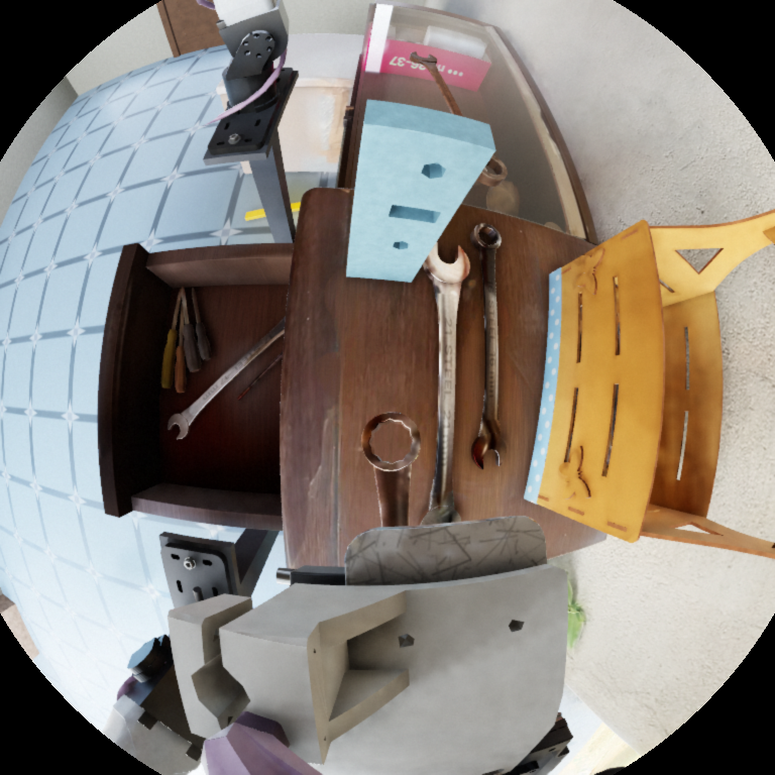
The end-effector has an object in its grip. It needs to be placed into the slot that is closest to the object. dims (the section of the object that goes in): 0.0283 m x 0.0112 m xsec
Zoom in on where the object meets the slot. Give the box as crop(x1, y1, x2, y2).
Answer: crop(100, 100, 580, 580)
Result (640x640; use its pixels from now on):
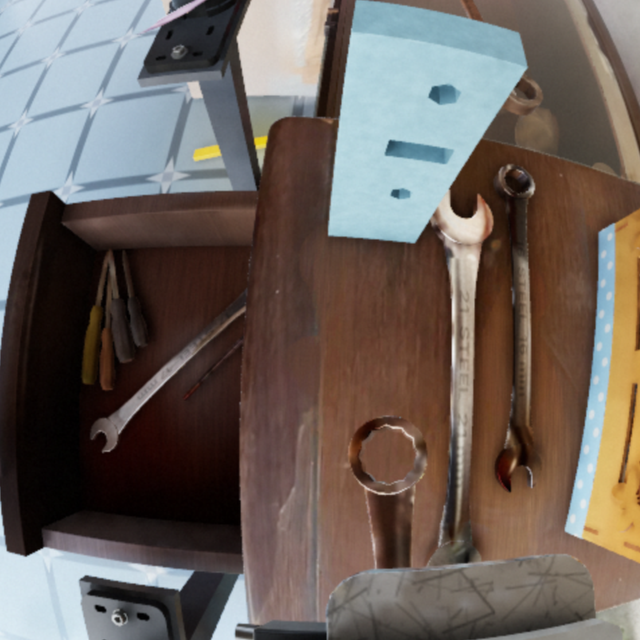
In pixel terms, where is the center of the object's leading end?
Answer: (387, 417)
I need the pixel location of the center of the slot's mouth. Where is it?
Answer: (419, 152)
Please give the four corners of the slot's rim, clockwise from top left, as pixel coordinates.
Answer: (389, 139), (454, 149), (446, 164), (384, 155)
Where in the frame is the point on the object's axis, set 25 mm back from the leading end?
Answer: (389, 482)
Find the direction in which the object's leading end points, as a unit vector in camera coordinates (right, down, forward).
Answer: [-0.04, -0.97, 0.25]
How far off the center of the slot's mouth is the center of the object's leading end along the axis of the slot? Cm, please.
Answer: 11.87 cm
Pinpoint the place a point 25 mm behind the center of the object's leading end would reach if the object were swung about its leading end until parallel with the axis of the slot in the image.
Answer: (384, 481)
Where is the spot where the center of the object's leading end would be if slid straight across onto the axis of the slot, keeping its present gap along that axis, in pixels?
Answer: (414, 418)
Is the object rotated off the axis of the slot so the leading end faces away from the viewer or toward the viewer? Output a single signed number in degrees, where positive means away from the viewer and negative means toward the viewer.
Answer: 11
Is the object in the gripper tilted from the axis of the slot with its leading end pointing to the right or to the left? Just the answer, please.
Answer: left
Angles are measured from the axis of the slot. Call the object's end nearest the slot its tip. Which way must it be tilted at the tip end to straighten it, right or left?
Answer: right
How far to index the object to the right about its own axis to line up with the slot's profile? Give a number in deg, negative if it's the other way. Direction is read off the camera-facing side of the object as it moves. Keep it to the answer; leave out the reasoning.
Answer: 15
